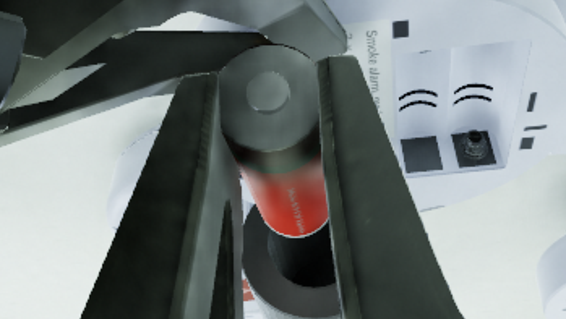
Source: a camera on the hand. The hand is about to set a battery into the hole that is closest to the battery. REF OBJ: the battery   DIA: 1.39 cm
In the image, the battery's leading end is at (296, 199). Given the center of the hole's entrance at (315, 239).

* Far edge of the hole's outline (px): (305, 197)
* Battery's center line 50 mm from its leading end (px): (267, 91)
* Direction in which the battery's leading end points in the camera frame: [0.08, 0.48, 0.87]
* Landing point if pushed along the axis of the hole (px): (301, 219)
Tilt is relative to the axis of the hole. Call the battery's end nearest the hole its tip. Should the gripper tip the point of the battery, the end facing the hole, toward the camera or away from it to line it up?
Toward the camera
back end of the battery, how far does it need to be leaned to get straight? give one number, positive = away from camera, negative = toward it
+14°
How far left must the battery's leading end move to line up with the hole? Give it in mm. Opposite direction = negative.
-1.8
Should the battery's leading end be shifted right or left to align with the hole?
Right
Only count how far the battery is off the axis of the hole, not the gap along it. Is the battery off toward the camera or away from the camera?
away from the camera
